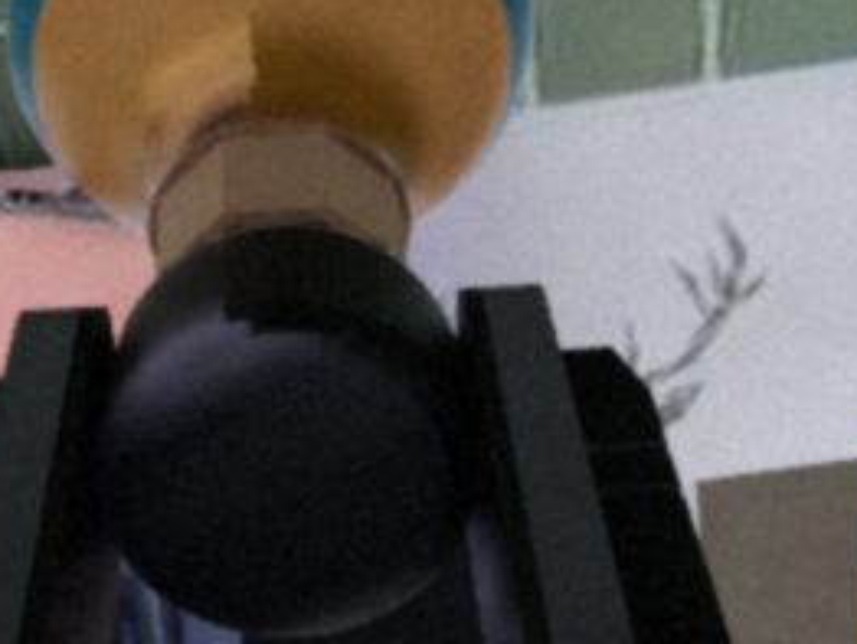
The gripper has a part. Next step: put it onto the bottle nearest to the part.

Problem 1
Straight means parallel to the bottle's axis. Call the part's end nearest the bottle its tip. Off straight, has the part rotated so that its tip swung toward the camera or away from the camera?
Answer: Away from the camera

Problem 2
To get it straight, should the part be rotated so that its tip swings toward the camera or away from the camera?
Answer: Toward the camera
